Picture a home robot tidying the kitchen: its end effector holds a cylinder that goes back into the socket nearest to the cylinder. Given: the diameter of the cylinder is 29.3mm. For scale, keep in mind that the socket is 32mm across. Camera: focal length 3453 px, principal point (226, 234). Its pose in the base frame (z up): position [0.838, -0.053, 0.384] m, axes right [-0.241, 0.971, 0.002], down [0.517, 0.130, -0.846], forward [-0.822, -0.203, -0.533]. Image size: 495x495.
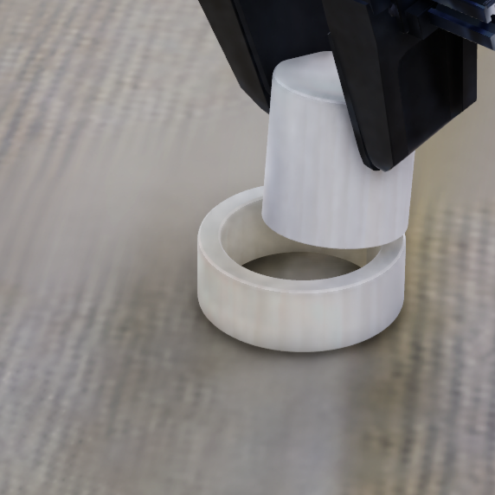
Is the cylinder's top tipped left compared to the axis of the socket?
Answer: no
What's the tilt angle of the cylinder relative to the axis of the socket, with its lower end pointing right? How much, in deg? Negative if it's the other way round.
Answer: -4
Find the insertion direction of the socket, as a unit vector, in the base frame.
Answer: [0.00, 0.00, -1.00]
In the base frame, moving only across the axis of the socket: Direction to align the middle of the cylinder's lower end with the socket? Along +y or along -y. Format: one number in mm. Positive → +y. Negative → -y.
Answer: -7
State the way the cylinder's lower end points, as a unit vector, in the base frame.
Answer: [0.17, -0.03, -0.99]
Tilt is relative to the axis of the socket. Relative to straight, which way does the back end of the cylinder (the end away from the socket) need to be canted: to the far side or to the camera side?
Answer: Camera side
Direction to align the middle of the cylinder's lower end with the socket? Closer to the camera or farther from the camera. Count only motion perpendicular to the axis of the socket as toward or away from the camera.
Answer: farther
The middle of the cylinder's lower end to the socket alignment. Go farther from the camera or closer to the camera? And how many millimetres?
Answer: 2 mm farther
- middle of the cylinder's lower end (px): (334, 220)
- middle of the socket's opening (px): (301, 234)
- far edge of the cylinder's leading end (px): (334, 192)
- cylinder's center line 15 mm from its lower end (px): (340, 150)
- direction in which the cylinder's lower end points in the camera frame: [-0.07, 0.92, 0.39]
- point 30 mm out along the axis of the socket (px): (303, 105)
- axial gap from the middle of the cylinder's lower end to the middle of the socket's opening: 5 mm
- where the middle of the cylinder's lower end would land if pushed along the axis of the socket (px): (334, 239)
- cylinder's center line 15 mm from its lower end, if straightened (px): (336, 155)
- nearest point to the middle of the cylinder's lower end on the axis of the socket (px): (301, 215)
